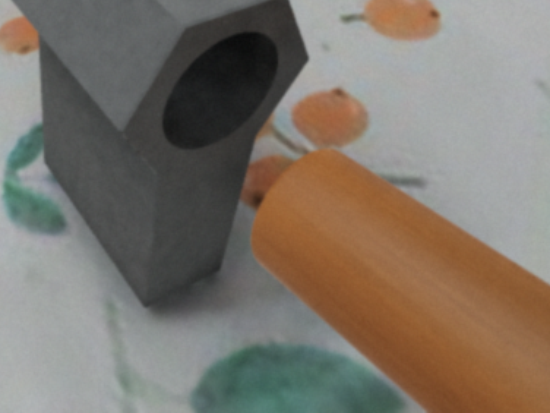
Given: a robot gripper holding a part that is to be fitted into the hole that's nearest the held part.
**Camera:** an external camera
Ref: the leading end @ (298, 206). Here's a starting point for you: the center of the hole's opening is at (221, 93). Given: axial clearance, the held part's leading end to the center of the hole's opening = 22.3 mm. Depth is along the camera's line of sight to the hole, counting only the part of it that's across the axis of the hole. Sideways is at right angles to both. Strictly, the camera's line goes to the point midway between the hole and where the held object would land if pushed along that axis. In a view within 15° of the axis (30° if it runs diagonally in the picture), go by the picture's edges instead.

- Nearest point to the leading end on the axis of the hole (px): (300, 169)
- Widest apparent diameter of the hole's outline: 145 px
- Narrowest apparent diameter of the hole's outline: 79 px
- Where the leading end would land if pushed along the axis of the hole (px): (224, 130)
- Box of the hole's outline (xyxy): [162, 32, 277, 149]

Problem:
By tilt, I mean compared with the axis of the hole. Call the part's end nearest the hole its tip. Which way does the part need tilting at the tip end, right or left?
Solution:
Right

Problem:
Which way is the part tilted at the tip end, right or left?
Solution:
Left

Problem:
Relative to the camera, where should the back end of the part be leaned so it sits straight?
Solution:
Away from the camera

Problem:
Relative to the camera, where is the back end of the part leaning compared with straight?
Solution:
Toward the camera
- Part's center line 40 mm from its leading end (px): (500, 360)

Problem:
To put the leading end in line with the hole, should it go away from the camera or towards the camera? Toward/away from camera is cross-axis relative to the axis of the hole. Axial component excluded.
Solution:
Towards

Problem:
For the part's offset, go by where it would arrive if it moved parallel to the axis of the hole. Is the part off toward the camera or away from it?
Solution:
away
